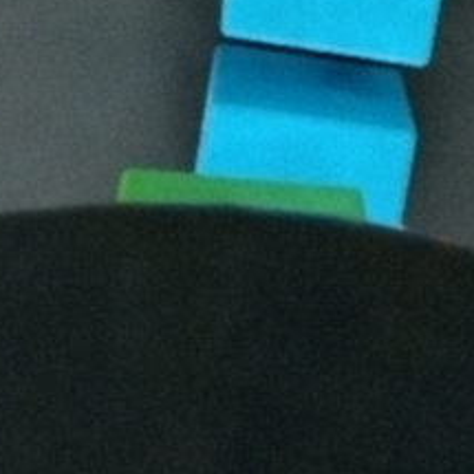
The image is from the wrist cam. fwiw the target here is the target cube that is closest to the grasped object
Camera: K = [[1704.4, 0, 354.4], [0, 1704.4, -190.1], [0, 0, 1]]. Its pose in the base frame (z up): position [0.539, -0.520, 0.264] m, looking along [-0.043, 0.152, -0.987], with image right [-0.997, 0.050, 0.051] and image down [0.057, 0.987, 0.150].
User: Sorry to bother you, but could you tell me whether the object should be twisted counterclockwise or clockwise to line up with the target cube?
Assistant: Clockwise
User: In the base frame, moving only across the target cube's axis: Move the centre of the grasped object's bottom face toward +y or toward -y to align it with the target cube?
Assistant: +y
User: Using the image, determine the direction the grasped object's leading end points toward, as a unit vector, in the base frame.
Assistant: [0.00, 0.02, -1.00]
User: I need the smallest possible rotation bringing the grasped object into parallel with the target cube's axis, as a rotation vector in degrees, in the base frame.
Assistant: [-1, 0, 0]
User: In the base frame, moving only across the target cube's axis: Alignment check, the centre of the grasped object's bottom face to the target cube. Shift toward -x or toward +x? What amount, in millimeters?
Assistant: 8.5 mm -x
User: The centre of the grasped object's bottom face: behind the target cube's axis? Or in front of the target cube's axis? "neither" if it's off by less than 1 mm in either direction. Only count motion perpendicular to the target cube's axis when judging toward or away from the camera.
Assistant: In front
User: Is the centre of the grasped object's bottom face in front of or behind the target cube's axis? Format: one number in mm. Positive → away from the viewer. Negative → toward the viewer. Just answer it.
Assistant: -2.6
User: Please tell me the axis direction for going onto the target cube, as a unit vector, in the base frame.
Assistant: [0.00, 0.00, -1.00]
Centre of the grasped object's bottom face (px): (233, 289)
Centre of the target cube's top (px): (297, 215)
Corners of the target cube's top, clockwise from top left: (210, 99), (418, 130), (382, 327), (177, 298)
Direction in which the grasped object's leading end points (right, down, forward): [-0.05, -0.13, 0.99]
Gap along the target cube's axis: 30.5 mm
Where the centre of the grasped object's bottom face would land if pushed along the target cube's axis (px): (237, 198)
